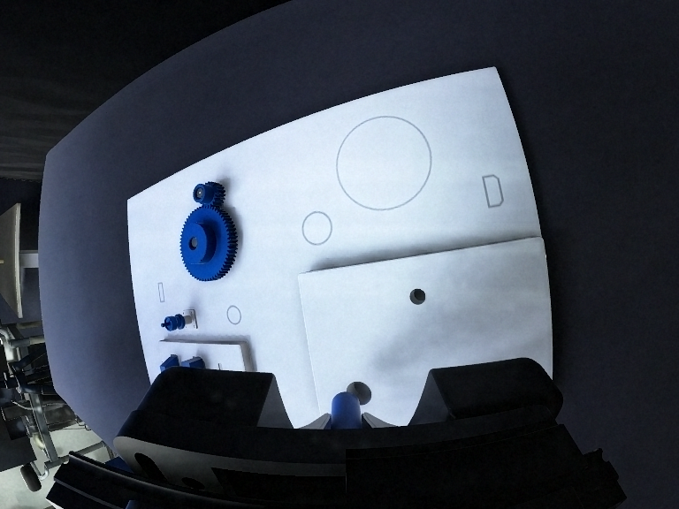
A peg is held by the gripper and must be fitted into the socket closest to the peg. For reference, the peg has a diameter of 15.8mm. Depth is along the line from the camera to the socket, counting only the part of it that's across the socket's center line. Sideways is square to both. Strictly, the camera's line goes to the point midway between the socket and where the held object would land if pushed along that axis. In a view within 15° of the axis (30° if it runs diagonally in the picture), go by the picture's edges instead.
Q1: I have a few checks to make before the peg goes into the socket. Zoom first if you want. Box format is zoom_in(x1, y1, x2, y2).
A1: zoom_in(280, 350, 400, 470)
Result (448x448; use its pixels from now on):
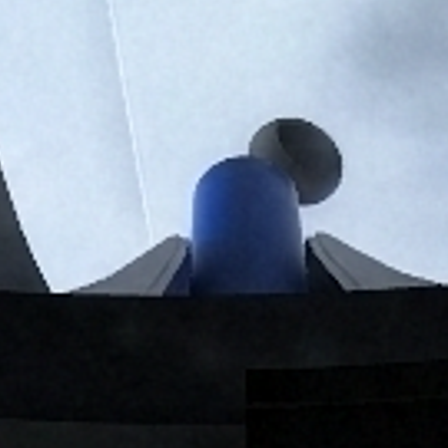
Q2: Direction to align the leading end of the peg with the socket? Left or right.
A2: right
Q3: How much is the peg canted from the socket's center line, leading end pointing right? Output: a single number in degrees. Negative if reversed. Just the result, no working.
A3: -17
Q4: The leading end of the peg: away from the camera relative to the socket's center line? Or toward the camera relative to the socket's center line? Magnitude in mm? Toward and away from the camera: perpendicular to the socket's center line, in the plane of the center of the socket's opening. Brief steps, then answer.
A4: Leading end at (244, 200), socket at (295, 162)
Gap along the axis ≈ 22.4 mm
Pushed straight in, it lands at (294, 144)
Its miss has a component of 13.8 px toward the camera
Scale that way ≈ 4.99 px/mm
Offset = 13.8 / 4.99 = 2.8 mm
=> toward, 2.8 mm
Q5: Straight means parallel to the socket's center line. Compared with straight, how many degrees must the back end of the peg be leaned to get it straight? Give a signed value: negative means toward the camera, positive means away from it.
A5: +16°
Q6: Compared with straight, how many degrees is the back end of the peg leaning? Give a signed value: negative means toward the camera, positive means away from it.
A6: -16°
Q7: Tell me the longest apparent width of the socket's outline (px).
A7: 98 px
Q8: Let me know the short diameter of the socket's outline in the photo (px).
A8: 83 px
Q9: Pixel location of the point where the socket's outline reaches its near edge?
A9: (323, 130)
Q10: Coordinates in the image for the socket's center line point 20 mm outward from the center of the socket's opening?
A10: (251, 213)
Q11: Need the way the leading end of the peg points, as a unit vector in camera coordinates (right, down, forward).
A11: [0.00, 0.04, 1.00]
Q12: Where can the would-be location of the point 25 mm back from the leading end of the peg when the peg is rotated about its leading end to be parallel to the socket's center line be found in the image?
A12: (175, 275)
